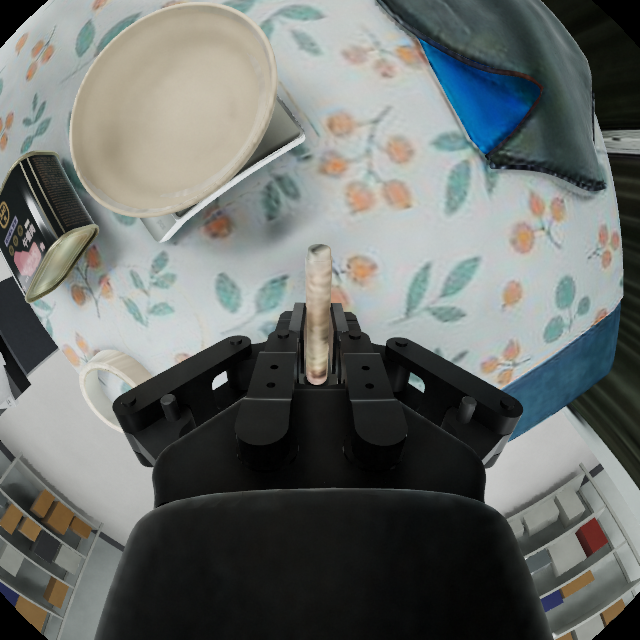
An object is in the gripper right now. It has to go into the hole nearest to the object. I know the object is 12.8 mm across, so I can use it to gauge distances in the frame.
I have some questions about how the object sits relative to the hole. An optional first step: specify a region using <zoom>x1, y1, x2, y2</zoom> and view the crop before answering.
<zoom>270, 320, 370, 420</zoom>
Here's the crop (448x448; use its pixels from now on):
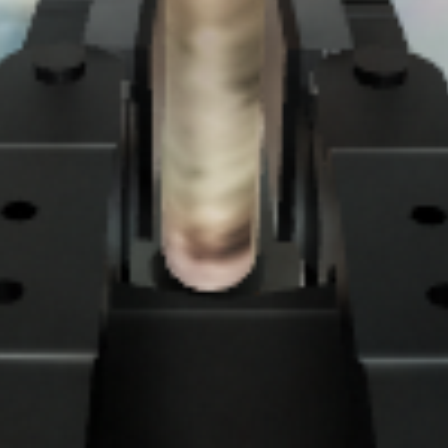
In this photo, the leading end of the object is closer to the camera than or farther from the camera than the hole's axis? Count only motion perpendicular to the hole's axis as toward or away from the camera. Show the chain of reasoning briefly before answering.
Leading end at [209, 271], hole at [208, 268]
Gap along the axis ≈ 2.4 mm
Pushed straight in, it lands at [209, 284]
Its miss has a component of 16.1 px closer to the camera
Scale that way ≈ 4.19 px/mm
Offset = 16.1 / 4.19 = 3.8 mm
So: Closer
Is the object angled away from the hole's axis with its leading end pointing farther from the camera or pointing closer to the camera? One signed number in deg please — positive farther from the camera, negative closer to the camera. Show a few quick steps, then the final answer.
If it were straight, the object would be seen about 53° from end-on
It's seen about 44° from end-on
Its tail end leans 53 - 44 = 9° closer to the camera, so its leading end points farther from the camera
So: 9
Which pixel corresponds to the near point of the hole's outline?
[208, 305]
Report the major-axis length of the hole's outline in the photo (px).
121
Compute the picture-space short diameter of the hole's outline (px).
71
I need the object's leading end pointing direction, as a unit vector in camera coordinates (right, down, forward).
[-0.02, 0.83, 0.56]
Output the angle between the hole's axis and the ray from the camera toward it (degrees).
54
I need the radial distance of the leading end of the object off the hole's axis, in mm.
3.9
